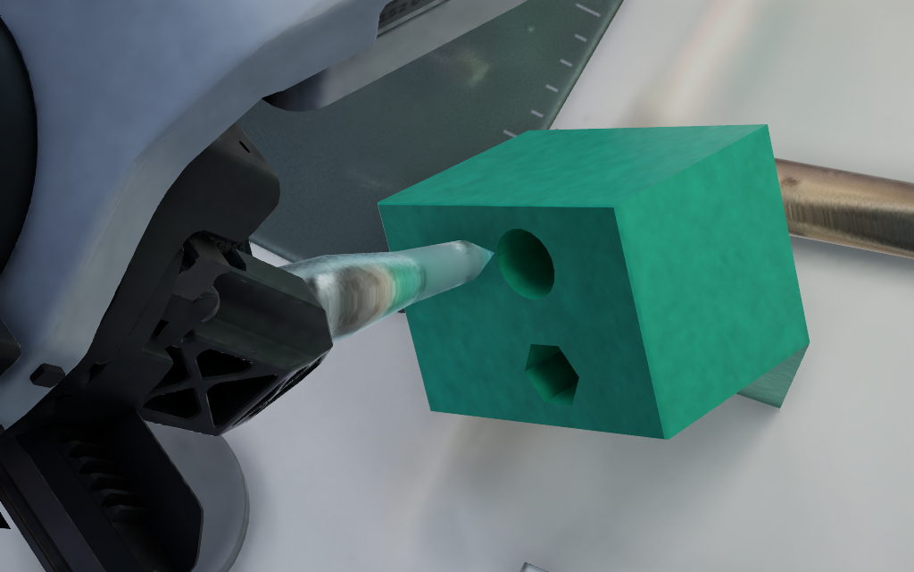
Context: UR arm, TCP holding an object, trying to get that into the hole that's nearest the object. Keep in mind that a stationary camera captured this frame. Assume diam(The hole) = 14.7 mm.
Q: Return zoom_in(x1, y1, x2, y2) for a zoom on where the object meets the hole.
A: zoom_in(290, 130, 590, 430)
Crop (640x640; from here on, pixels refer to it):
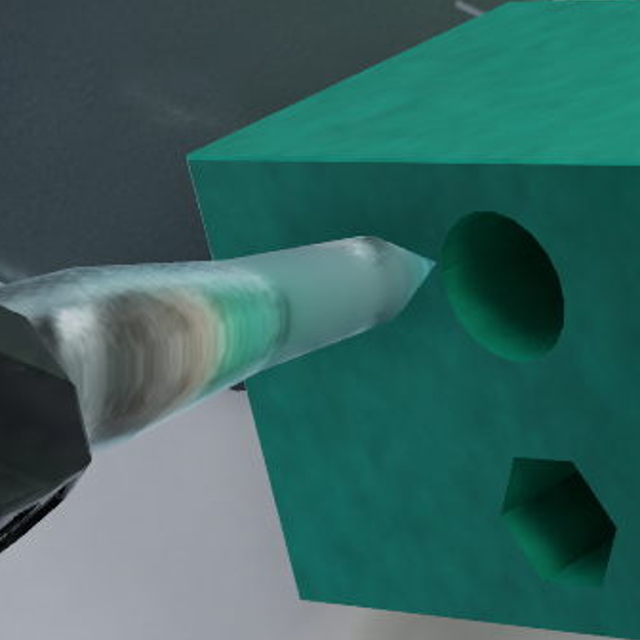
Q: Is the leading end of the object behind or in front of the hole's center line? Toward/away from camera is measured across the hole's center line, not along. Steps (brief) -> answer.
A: Leading end at [436, 262], hole at [502, 286]
Gap along the axis ≈ 7.9 mm
Pushed straight in, it lands at [493, 232]
Its miss has a component of 18.4 px toward the viewer
Scale that way ≈ 7.41 px/mm
Offset = 18.4 / 7.41 = 2.5 mm
=> In front
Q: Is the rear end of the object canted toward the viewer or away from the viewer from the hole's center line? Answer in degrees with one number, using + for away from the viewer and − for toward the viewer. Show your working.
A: Leading end at [436, 262]
30 mm back along its center line: [213, 324]
If it were straight, that would be at [204, 385]
The difference has a component of 30.9 px toward the viewer
At about 7.33 px/mm, that's 30.9 / 7.33 = 4.2 mm
Its rear end leans asin(4.2 / 30) = 8° that way, so its leading end points away from the viewer
=> -8
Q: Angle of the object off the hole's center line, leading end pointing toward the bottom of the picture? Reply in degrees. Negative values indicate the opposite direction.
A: 8
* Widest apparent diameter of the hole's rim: 161 px
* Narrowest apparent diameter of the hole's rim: 109 px
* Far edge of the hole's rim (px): [454, 312]
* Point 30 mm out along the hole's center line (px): [278, 408]
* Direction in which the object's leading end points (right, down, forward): [0.64, -0.19, 0.74]
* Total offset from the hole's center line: 5.4 mm
